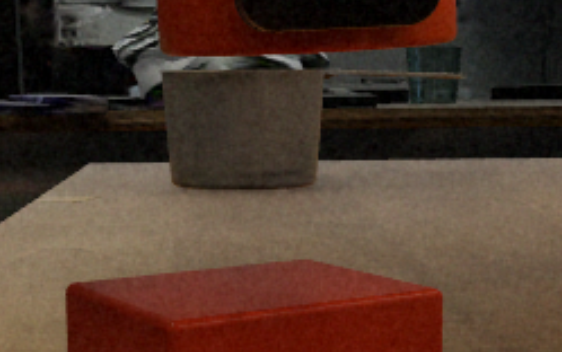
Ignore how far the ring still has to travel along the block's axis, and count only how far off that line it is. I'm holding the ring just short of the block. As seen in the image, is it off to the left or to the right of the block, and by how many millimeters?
To the right, 7.1 mm
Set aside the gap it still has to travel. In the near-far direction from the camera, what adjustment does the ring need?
Move it nearer the camera.
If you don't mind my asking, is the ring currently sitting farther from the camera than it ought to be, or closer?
farther
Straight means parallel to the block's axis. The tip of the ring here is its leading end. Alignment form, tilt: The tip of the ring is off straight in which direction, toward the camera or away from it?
The tip is off straight by 3° away from the camera.
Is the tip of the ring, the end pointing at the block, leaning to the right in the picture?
Yes
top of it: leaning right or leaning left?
left
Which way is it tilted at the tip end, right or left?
right
